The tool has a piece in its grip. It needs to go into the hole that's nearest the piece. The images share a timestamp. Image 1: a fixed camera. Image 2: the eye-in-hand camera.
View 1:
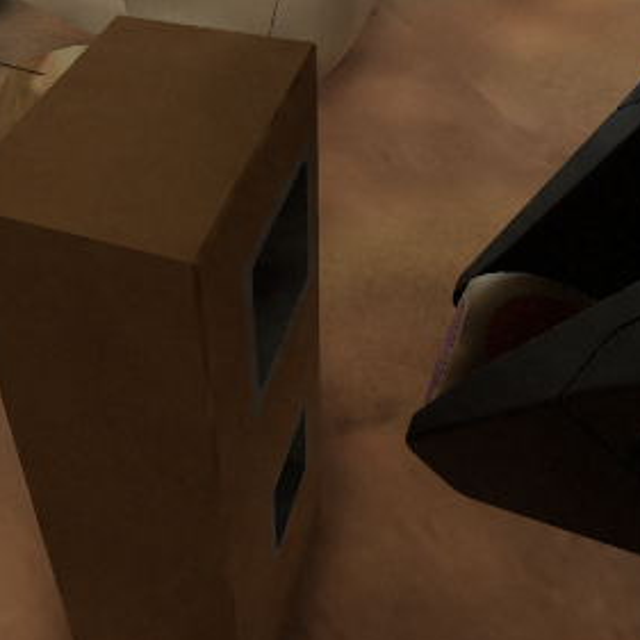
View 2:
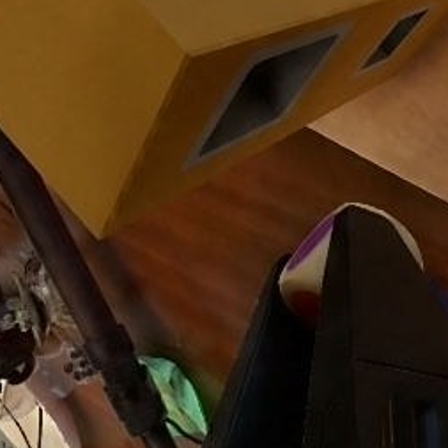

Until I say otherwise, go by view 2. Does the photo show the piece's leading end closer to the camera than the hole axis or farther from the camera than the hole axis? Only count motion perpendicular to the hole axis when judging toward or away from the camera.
Farther

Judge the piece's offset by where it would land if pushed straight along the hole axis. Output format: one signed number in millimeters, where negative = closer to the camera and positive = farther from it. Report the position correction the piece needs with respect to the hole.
-4.2

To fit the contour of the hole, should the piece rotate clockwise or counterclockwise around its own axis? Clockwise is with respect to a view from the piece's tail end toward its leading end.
Clockwise

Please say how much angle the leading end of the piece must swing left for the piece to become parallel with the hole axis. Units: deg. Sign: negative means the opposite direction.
-6

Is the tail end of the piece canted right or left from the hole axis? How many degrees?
Right, 6 degrees

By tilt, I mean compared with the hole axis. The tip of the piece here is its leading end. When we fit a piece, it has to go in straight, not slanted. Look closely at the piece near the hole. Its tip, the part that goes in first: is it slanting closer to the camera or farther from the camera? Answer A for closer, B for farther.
A

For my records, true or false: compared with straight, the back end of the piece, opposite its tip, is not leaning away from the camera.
False

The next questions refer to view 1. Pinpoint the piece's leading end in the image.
(444, 350)

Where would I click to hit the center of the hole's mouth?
(283, 272)

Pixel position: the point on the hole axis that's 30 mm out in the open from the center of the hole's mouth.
(480, 319)

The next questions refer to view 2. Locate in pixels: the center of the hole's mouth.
(269, 95)

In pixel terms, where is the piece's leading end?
(312, 240)

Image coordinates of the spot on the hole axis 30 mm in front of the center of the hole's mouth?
(373, 210)

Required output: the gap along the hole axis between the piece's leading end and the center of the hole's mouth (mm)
26.5 mm

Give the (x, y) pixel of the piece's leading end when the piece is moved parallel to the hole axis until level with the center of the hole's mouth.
(224, 142)

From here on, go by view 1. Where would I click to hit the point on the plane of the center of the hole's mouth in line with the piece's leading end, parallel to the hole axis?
(255, 302)

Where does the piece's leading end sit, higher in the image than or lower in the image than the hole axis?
Lower

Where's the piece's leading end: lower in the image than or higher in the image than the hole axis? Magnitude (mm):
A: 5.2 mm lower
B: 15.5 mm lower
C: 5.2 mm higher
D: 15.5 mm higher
A
